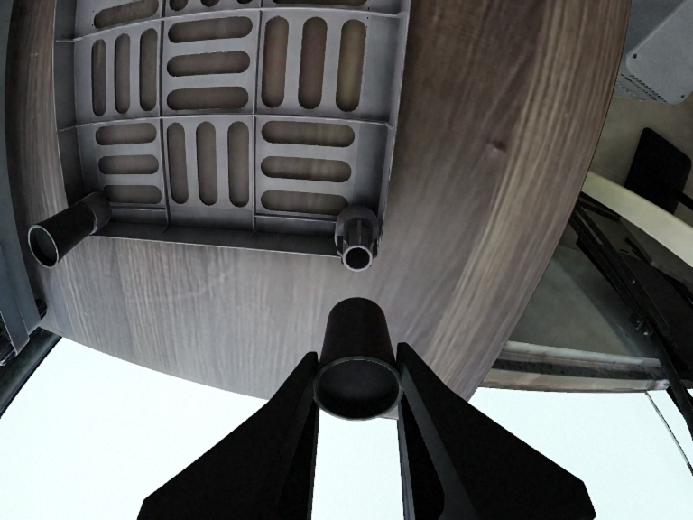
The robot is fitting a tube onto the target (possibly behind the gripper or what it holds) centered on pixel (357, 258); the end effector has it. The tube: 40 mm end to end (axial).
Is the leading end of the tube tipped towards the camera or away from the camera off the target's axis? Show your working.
If it were straight, the tube would be seen about 39° from end-on
It's seen about 33° from end-on
Its rear end leans 39 - 33 = 6° towards the camera, so its leading end points away from the camera
Answer: Away

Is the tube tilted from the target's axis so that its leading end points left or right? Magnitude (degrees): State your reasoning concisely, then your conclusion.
Leading end at (356, 320)
30 mm back along its center line: (357, 370)
If it were straight, that would be at (356, 377)
The difference has a component of 0.6 px right
At about 3.11 px/mm, that's 0.6 / 3.11 = 0.2 mm
Its rear end leans asin(0.2 / 30) = 0° that way
Answer: 0°

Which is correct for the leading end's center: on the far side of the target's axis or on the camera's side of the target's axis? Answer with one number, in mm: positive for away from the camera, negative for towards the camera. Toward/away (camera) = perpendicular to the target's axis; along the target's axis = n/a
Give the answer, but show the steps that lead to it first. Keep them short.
Leading end at (356, 320), target at (357, 258)
Gap along the axis ≈ 35.7 mm
Pushed straight on, it lands at (356, 273)
Its miss has a component of 15.4 px away from the camera
Scale that way ≈ 1.83 px/mm
Offset = 15.4 / 1.83 = 8.4 mm
Answer: 8.4

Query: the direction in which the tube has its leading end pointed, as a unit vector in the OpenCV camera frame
[0.02, -0.38, 0.92]

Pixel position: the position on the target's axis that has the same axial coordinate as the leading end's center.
(358, 303)
